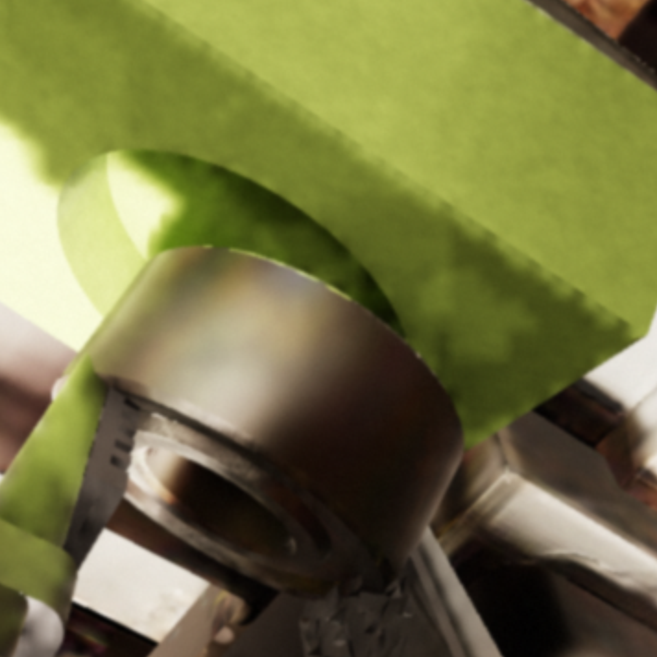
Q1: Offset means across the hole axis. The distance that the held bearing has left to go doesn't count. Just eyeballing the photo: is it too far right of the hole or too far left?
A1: It's too far right.
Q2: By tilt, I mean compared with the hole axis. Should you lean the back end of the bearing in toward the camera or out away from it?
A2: toward
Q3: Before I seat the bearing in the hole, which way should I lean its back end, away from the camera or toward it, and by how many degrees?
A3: Toward the camera, by 4 degrees.
